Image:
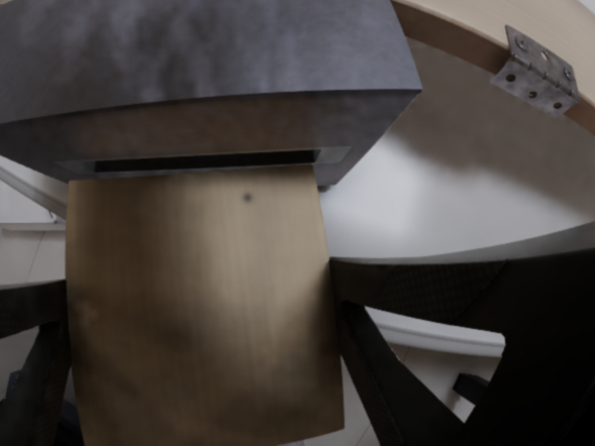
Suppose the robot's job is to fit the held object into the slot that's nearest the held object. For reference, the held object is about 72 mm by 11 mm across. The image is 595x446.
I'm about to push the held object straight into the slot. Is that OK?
No. Swing the held object's back end 4.2° left and 6.0° to the far side, pivoting on its leading end. Roll it 10.7° counterclockwise, as seen from its back end. Shift the held object 0.9 mm to the near side. Then push it straight in.
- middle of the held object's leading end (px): [189, 178]
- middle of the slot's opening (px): [191, 162]
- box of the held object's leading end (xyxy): [67, 163, 313, 191]
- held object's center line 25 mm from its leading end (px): [195, 264]
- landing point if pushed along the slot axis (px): [190, 163]
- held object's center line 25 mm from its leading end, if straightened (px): [188, 265]
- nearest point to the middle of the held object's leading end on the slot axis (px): [190, 178]
